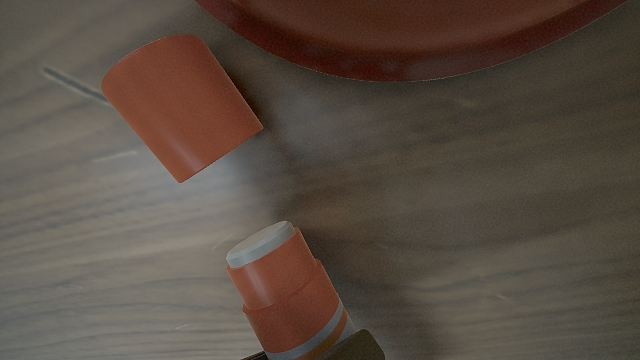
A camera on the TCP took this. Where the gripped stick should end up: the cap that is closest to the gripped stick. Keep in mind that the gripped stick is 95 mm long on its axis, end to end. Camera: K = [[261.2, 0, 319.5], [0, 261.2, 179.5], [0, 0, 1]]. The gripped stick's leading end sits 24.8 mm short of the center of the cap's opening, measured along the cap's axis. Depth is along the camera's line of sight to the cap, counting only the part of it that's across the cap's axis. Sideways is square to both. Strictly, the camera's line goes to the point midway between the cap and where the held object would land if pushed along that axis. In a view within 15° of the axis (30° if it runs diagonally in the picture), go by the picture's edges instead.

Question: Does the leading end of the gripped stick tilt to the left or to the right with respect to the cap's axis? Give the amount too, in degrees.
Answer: 10° right
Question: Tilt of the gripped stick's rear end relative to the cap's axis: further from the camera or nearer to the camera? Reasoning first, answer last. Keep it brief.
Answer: Leading end at (258, 236)
30 mm back along its center line: (304, 323)
If it were straight, that would be at (312, 303)
The difference has a component of 11.6 px nearer to the camera
At about 2.06 px/mm, that's 11.6 / 2.06 = 5.6 mm
Its rear end leans asin(5.6 / 30) = 11° that way, so its leading end points further from the camera
=> Nearer
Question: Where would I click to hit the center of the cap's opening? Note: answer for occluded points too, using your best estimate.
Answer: (223, 154)
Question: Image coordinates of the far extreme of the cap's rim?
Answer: (221, 154)
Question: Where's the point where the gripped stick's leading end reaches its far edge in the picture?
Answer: (255, 232)
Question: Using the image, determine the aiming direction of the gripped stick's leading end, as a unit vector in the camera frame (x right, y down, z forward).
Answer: [-0.45, -0.89, -0.06]
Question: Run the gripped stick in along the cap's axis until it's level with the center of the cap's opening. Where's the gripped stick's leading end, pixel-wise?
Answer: (202, 168)
